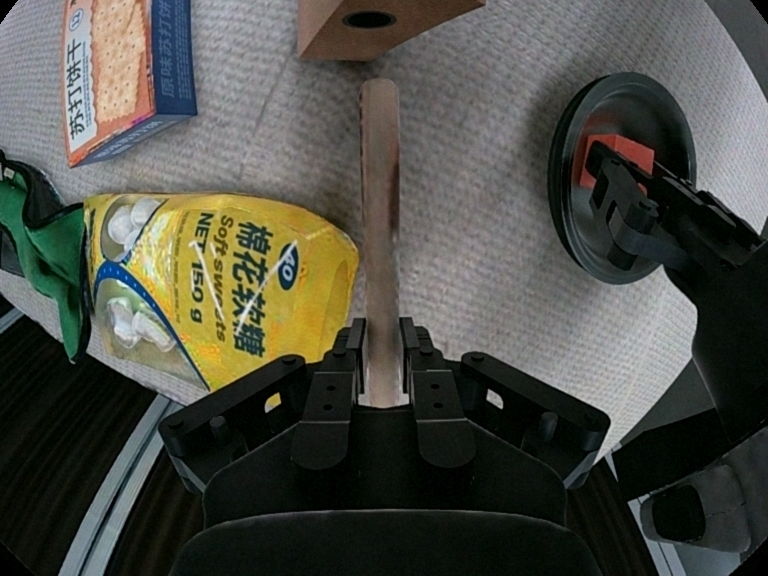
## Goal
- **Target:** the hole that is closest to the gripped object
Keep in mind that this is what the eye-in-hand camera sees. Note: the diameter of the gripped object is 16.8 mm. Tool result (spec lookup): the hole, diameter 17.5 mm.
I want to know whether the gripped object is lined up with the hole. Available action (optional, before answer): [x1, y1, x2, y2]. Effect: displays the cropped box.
[260, 0, 530, 270]
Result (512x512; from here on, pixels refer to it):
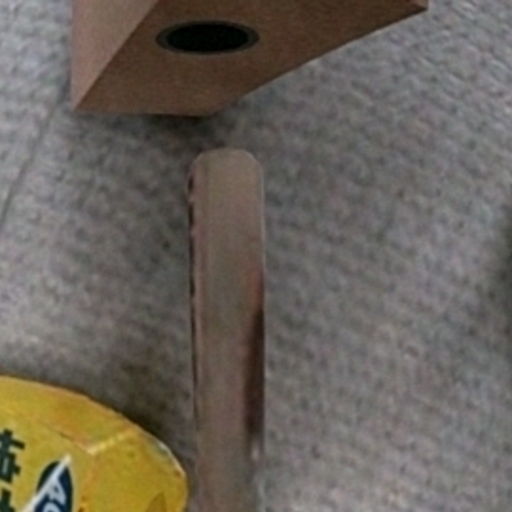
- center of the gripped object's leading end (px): [225, 155]
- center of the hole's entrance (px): [207, 38]
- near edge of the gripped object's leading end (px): [225, 147]
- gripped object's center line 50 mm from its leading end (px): [228, 370]
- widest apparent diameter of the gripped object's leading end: 62 px
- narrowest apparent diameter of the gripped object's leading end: 16 px
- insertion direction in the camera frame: [-0.01, -0.90, -0.44]
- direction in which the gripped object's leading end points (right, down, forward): [-0.01, -0.93, -0.36]
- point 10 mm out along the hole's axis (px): [207, 79]
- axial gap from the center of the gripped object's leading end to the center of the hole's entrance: 26.4 mm
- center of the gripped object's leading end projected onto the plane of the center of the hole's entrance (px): [224, 50]

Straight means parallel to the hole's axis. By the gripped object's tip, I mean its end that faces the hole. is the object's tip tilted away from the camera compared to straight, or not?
yes

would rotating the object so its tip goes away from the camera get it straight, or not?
no

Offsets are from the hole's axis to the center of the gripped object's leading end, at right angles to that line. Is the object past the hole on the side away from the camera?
Yes

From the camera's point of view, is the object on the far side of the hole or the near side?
The far side
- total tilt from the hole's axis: 5°
